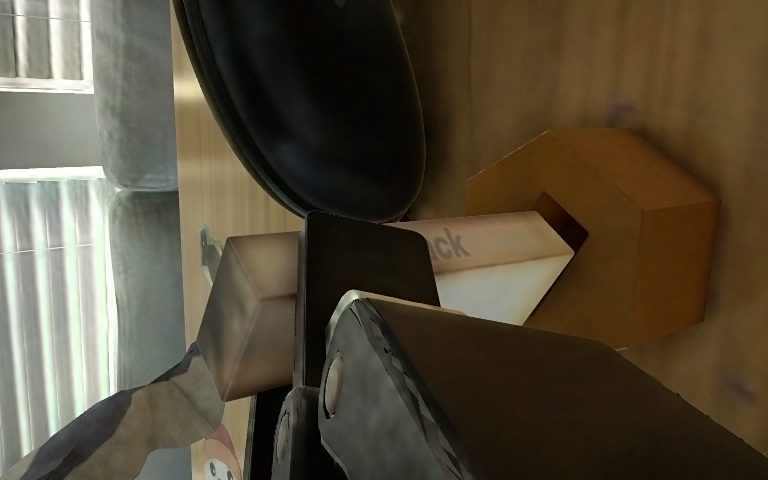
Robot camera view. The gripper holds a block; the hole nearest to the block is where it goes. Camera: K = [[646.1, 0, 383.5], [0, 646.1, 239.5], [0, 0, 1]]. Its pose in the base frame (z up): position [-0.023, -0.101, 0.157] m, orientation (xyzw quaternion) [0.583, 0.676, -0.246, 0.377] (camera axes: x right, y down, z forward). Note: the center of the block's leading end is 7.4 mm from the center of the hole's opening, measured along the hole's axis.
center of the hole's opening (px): [537, 255]
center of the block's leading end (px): [527, 271]
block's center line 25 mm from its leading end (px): [448, 285]
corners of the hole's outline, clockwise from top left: [543, 189], [589, 233], [532, 318], [493, 273]
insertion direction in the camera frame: [0.80, -0.11, 0.59]
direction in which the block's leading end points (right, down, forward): [0.80, -0.08, 0.60]
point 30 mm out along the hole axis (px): [446, 272]
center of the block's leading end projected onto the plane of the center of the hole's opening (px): [547, 267]
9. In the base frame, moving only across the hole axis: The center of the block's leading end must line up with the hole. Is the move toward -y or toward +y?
-y
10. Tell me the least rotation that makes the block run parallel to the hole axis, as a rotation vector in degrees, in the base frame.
[0, 1, 0]
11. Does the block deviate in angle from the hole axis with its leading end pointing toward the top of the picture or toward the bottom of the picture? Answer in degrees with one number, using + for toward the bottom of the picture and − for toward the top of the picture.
+1
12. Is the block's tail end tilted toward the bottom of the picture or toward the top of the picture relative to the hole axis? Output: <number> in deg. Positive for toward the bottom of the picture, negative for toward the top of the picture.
-1
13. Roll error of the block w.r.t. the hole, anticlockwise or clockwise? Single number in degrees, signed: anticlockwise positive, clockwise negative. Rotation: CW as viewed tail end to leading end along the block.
-2
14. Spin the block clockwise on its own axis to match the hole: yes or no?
no
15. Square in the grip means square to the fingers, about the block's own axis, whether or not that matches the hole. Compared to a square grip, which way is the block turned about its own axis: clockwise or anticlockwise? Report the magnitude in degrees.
0 degrees
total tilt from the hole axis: 1 degree
